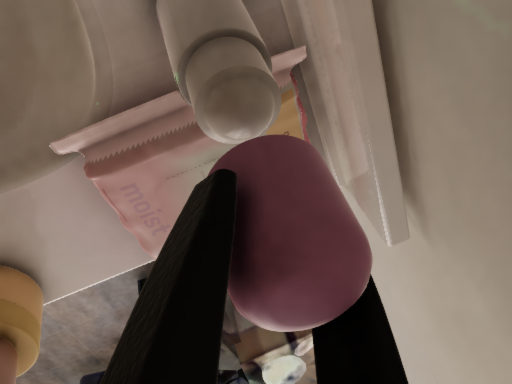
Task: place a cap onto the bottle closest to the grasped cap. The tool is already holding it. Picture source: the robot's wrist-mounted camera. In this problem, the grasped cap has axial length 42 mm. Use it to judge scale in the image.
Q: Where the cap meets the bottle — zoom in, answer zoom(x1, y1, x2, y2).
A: zoom(140, 90, 360, 310)
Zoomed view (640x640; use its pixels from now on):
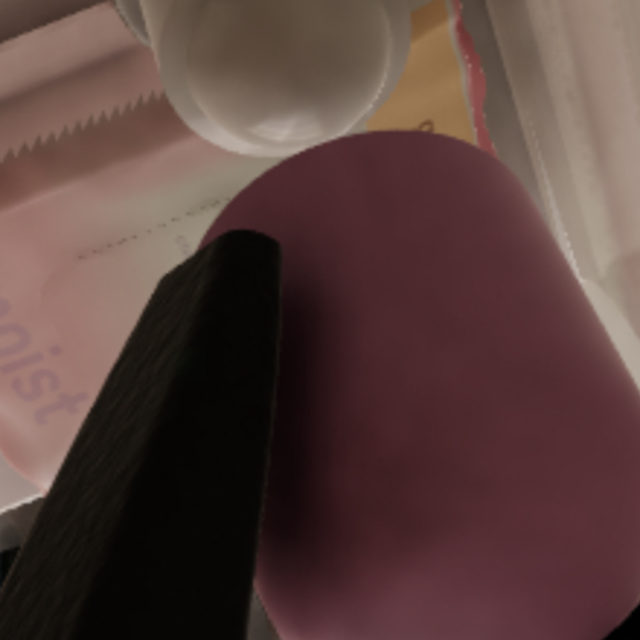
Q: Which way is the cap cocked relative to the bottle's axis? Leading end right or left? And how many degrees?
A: 0°
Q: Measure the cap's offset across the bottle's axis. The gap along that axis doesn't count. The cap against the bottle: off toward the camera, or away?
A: away
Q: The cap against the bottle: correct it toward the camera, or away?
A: toward the camera
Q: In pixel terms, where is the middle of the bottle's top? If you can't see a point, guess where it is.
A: (308, 100)
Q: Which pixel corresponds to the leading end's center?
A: (366, 284)
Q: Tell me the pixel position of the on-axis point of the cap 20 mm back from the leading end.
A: (422, 422)
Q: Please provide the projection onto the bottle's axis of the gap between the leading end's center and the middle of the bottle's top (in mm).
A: 28.7
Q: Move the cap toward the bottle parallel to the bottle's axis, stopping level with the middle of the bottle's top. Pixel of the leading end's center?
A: (304, 127)
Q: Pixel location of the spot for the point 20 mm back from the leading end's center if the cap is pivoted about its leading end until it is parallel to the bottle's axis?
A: (421, 423)
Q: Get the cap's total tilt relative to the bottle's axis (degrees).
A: 1
